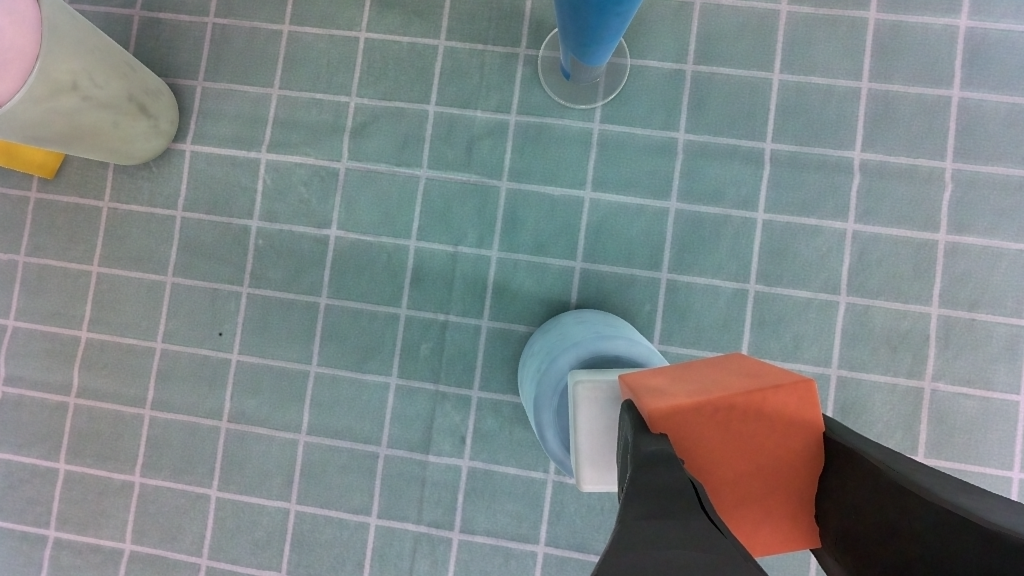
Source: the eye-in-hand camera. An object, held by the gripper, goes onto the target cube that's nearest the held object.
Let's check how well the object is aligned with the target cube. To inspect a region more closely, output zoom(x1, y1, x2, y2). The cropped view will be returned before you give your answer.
zoom(450, 166, 860, 576)
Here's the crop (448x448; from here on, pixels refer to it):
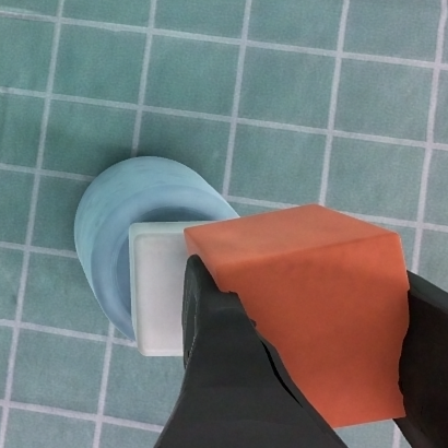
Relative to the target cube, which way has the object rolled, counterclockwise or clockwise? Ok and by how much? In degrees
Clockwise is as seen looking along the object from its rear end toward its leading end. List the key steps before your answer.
Across its leading end, its midline runs from (195, 292) to (328, 268)
Matched to the target cube, that would run from (194, 281) to (329, 279)
So it's rolled about 10° counterclockwise
=> Counterclockwise, 10°
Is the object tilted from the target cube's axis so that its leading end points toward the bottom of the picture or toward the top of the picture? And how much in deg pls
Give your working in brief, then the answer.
Leading end at (261, 280)
30 mm back along its center line: (313, 328)
If it were straight, that would be at (311, 318)
The difference has a component of 10.3 px toward the bottom of the picture
At about 5.07 px/mm, that's 10.3 / 5.07 = 2.0 mm
Its rear end leans asin(2.0 / 30) = 4° that way, so its leading end points toward the top of the picture
=> Up, 4°
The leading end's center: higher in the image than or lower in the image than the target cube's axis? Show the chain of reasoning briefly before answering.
Leading end at (261, 280), target cube at (196, 296)
Gap along the axis ≈ 6.7 mm
Pushed straight on, it lands at (253, 274)
Its miss has a component of 22.9 px toward the top of the picture
Scale that way ≈ 3.66 px/mm
Offset = 22.9 / 3.66 = 6.3 mm
=> Higher
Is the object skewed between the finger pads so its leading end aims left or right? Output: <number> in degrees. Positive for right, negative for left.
0
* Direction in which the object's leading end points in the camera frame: [0.05, -0.02, 1.00]
